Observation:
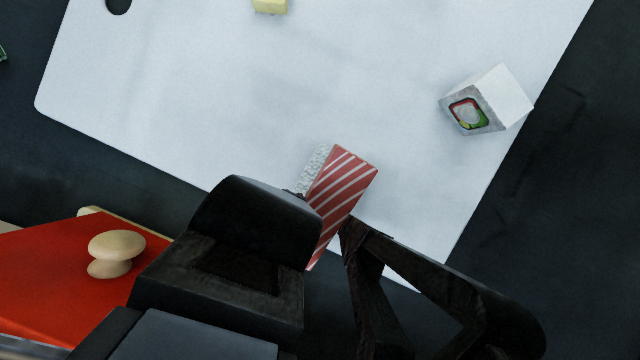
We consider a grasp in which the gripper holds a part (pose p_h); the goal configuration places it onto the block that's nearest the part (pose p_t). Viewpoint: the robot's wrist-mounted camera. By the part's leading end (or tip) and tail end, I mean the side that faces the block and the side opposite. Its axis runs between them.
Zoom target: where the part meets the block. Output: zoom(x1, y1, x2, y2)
zoom(200, 110, 450, 360)
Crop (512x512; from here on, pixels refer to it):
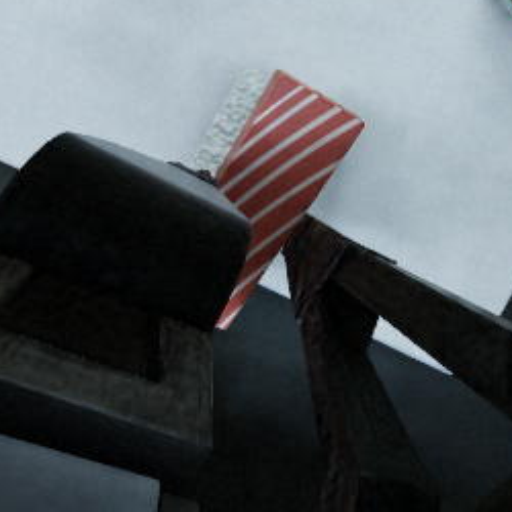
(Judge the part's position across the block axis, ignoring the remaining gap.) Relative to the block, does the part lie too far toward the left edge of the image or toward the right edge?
It lies too far toward the right edge.
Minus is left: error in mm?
2.6 mm
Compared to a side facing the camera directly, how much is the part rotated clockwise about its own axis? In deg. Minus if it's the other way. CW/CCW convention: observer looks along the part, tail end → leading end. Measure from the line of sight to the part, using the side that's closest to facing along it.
34.1
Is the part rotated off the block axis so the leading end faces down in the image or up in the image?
Up
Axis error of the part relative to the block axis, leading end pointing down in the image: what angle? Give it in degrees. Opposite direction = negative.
-15.0
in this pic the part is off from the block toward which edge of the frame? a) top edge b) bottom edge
b
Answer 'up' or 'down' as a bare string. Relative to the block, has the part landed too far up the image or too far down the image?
down
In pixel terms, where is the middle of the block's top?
(240, 180)
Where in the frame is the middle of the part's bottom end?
(248, 199)
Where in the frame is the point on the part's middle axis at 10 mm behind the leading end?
(250, 217)
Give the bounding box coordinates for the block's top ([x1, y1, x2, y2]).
[145, 64, 339, 291]
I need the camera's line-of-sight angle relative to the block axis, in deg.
10.5°
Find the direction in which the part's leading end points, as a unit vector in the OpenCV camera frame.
[-0.04, -0.34, 0.94]
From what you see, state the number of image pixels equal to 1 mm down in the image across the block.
2.8
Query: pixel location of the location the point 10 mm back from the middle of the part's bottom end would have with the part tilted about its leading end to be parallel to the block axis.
(248, 208)
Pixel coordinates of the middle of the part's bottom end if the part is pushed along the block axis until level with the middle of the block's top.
(248, 185)
